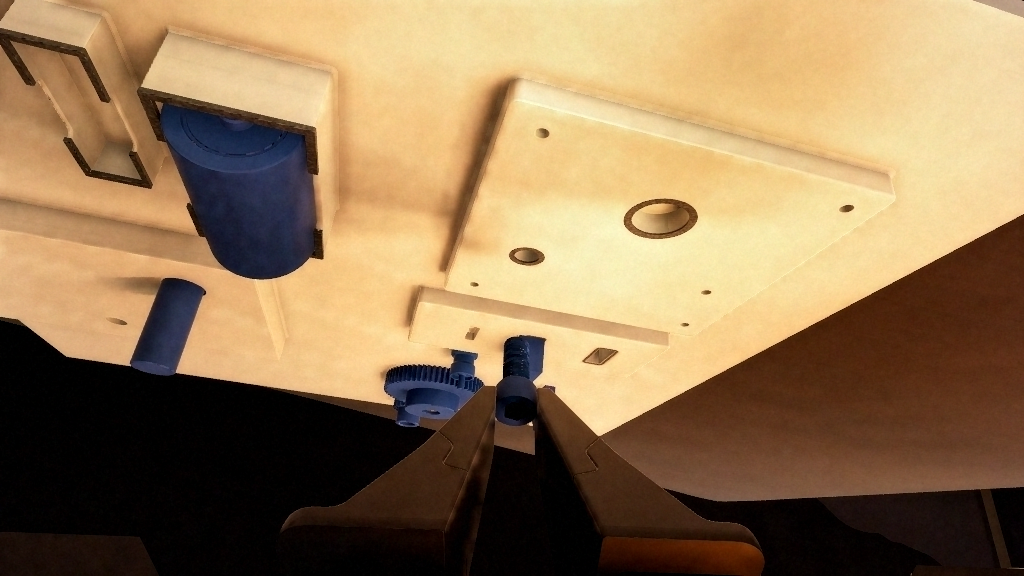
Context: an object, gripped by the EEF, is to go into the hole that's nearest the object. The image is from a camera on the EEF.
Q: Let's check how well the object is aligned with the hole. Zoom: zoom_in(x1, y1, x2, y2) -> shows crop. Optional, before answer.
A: zoom_in(340, 190, 660, 510)
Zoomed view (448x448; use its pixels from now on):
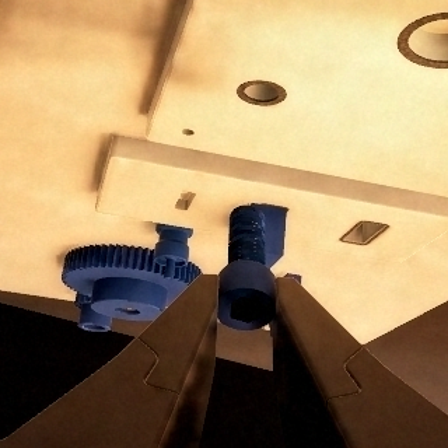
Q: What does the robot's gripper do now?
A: Swing the object's tail end 2° left and 27° to the far side, pivoting on its leading end. Shift the object 1 mm right and 3 mm to the far side. Then guide it straight in.
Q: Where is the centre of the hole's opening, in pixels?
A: [261, 93]
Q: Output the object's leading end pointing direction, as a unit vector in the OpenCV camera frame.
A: [0.02, -0.59, 0.81]
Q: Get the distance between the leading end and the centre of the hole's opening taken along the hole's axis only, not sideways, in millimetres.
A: 34
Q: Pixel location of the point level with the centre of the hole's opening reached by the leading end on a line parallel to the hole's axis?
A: [258, 87]
